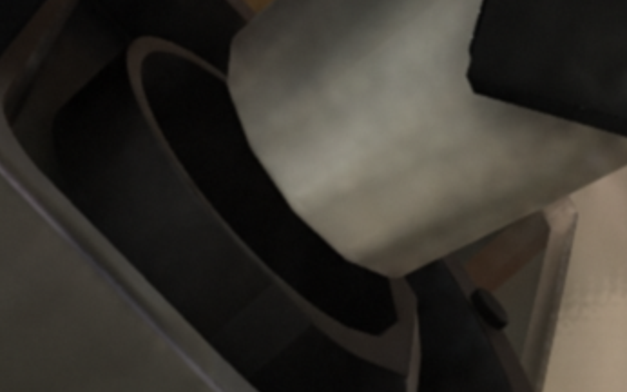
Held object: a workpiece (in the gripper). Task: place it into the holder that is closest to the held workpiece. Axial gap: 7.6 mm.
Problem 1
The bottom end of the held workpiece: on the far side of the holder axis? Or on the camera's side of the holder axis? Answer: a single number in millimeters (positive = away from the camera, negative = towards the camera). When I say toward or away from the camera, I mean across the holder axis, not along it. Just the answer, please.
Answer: 3.2
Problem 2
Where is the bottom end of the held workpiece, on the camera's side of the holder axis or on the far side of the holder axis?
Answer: far side
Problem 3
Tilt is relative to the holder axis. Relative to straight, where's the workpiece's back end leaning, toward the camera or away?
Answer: It's leaning toward the camera.
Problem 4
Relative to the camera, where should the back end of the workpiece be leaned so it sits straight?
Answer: Away from the camera
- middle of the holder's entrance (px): (269, 193)
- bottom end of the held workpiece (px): (322, 155)
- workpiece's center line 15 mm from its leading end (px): (415, 90)
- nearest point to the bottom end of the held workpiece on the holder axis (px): (313, 155)
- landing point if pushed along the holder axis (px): (278, 193)
